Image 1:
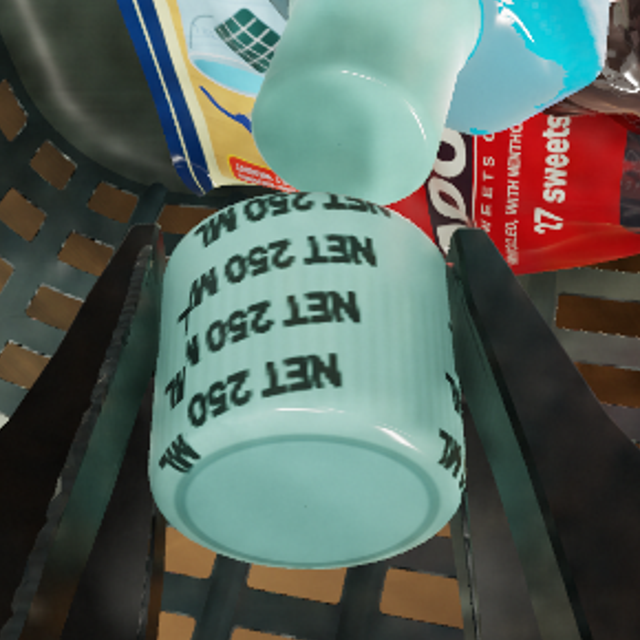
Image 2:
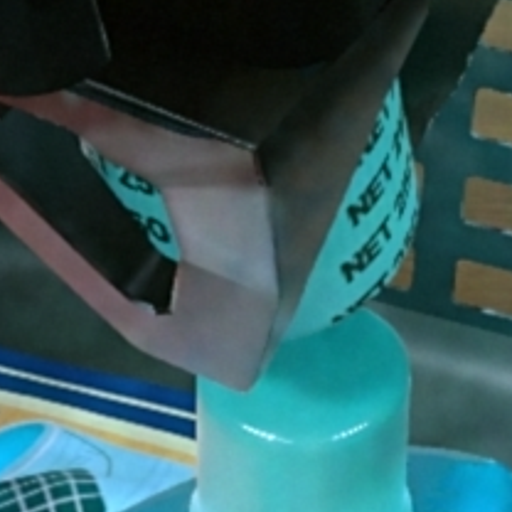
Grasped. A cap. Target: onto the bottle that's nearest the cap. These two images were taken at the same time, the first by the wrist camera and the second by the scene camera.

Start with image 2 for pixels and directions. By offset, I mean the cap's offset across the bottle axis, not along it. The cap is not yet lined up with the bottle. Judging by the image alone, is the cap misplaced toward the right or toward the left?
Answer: Toward the left

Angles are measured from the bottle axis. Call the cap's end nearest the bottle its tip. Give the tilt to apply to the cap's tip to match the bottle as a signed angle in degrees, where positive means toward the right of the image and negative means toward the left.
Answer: -8°

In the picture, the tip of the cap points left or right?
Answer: right

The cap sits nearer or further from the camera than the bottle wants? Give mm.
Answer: Further, 2.3 mm.

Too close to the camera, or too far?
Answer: Too far.

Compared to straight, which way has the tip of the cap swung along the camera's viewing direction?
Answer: Away from the camera

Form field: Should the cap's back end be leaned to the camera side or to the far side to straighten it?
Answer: The back end should be leaned 12° to the far side.

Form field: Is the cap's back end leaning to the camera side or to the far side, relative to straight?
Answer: The back end leans 12° to the camera side.
